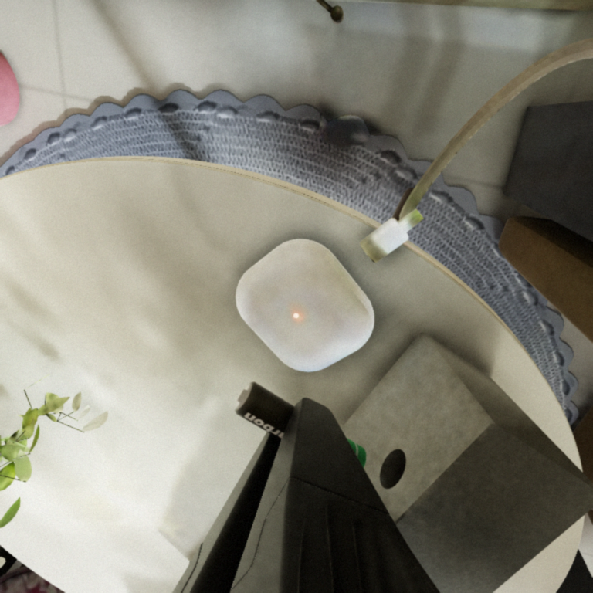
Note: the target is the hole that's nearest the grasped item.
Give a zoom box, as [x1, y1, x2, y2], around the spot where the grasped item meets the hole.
[230, 390, 410, 570]
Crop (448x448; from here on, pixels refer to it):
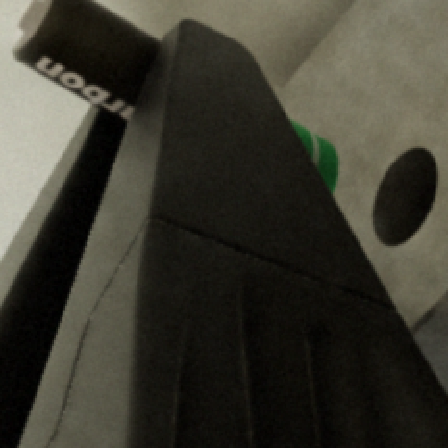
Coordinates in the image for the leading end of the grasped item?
[314, 182]
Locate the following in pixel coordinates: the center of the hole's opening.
[404, 195]
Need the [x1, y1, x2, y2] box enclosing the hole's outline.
[372, 147, 437, 246]
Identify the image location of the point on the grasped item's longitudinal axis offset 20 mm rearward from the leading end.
[191, 109]
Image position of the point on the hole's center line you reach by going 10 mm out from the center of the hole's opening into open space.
[342, 157]
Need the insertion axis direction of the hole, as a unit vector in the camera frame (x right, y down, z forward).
[0.83, 0.55, 0.10]
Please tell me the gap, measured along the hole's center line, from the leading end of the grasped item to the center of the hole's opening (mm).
12.5 mm
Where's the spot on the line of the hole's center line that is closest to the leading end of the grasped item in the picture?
[327, 147]
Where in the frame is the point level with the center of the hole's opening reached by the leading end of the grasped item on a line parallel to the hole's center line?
[393, 230]
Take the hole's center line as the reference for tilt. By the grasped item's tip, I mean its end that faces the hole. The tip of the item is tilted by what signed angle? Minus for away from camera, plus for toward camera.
-8.4°
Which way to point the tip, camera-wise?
Toward the camera.
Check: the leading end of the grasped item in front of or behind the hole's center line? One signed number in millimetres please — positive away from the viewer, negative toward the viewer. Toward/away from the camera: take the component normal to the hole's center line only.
-1.0
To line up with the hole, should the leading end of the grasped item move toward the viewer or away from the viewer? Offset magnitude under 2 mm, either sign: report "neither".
neither
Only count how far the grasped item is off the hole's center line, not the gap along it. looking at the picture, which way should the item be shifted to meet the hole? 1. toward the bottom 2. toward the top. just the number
2
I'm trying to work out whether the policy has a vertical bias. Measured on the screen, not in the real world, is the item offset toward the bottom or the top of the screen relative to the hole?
Bottom
